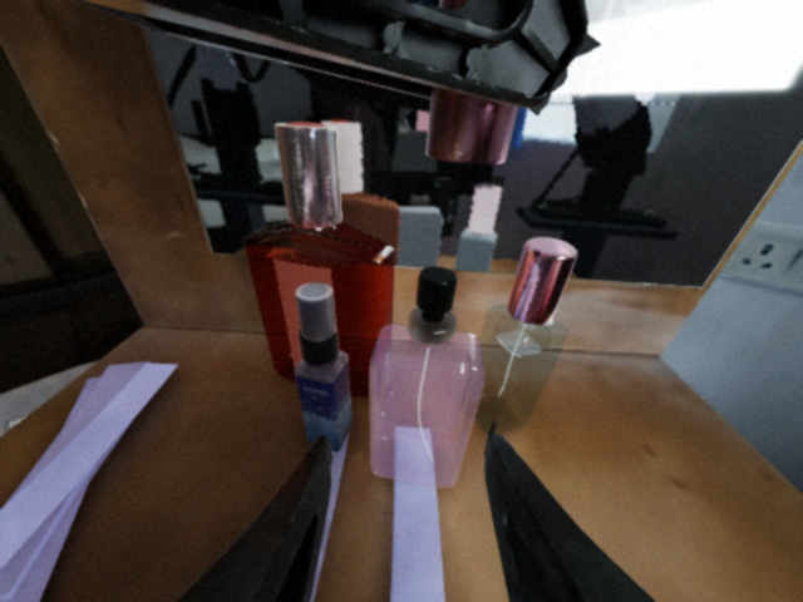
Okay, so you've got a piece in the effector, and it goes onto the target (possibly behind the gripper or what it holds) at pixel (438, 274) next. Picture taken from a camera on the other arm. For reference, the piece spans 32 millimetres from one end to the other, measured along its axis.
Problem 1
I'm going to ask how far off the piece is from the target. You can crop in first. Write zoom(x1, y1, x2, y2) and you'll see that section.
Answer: zoom(320, 60, 580, 320)
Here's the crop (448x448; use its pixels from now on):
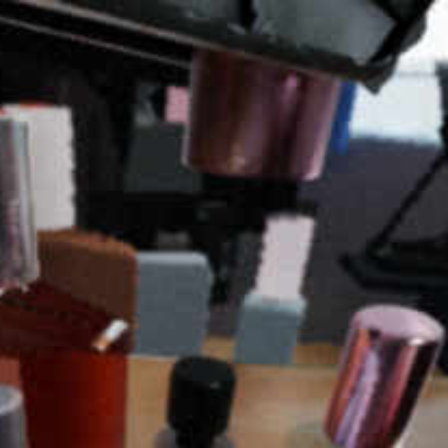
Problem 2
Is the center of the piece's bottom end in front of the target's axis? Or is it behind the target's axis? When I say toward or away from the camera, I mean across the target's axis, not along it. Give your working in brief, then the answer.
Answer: Leading end at (250, 168), target at (203, 368)
Gap along the axis ≈ 30.9 mm
Pushed straight on, it lands at (219, 367)
Its miss has a component of 4.1 px away from the viewer
Scale that way ≈ 2.58 px/mm
Offset = 4.1 / 2.58 = 1.6 mm
So: behind
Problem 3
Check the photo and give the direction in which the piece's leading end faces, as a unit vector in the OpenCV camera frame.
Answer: [-0.06, 0.83, 0.55]
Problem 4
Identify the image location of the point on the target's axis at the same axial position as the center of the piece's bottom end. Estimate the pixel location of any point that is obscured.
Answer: (231, 167)
